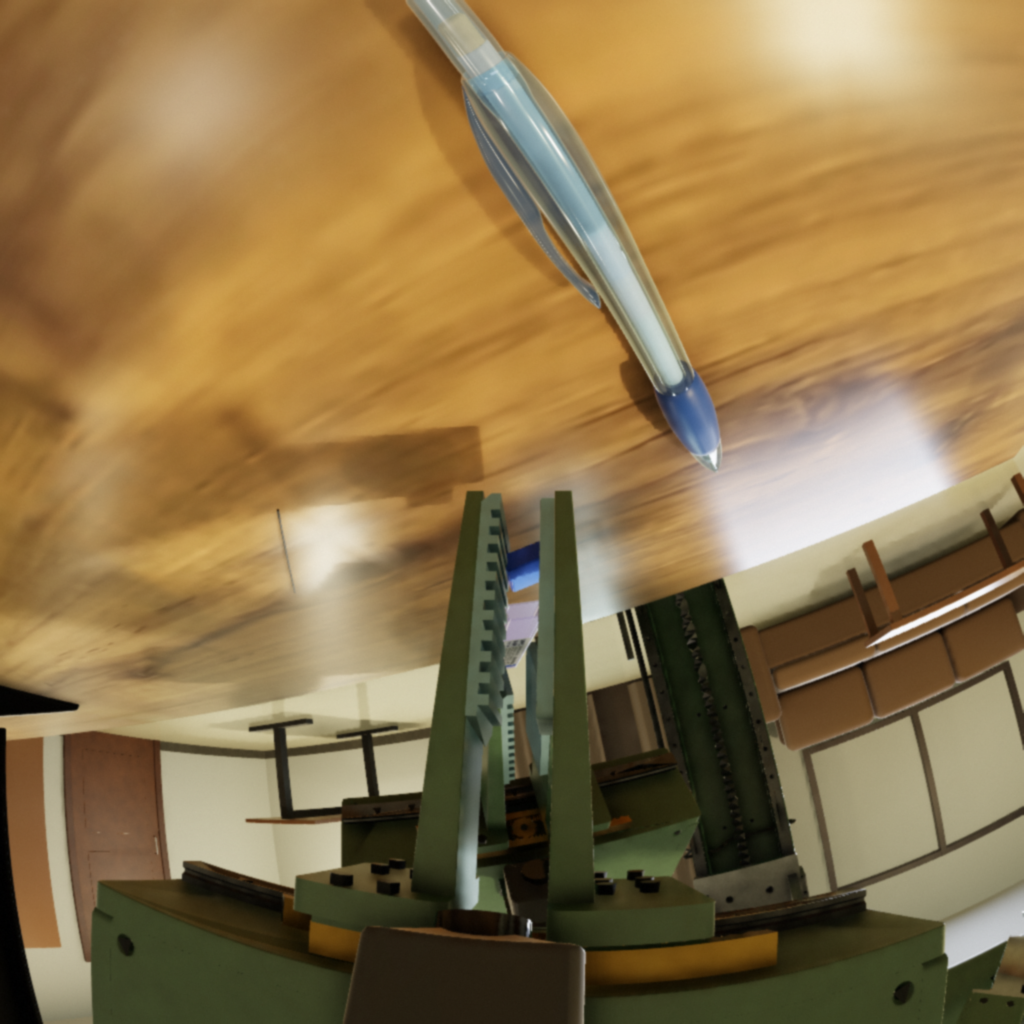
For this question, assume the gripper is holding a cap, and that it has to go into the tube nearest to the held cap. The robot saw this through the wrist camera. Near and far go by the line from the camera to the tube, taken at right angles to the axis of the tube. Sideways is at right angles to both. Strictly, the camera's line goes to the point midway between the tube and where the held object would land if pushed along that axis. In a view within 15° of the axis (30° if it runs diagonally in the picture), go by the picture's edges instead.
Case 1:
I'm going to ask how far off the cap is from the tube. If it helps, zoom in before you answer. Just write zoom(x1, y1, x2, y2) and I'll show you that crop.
zoom(470, 530, 580, 640)
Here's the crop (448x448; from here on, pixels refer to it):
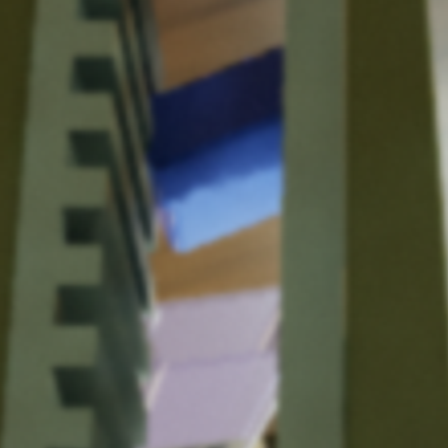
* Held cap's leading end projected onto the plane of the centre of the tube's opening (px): [220, 244]
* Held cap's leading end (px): [233, 208]
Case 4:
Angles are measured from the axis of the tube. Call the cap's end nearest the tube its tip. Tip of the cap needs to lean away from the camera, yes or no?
Yes
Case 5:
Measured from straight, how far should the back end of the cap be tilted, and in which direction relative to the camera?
4°, toward the camera
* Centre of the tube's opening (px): [227, 327]
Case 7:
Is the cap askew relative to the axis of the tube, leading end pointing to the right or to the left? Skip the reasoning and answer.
Right
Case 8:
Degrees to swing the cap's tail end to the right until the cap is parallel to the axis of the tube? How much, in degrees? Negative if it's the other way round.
12
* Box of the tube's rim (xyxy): [150, 290, 304, 365]
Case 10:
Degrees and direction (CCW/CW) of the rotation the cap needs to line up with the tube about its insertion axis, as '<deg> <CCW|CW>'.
13 CW
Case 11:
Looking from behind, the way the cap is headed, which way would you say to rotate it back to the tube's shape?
Clockwise.
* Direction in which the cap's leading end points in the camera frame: [0.08, 0.58, 0.81]
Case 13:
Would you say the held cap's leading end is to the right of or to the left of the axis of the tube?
Left
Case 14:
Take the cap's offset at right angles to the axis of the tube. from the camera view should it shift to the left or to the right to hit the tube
to the right
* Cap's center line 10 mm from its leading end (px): [224, 127]
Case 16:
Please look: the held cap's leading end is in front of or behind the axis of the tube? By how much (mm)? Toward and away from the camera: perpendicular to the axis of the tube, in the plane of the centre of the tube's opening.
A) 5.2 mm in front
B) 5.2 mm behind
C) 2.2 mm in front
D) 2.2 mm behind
B
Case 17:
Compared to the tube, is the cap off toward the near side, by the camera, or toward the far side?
Toward the far side, 5.2 mm.
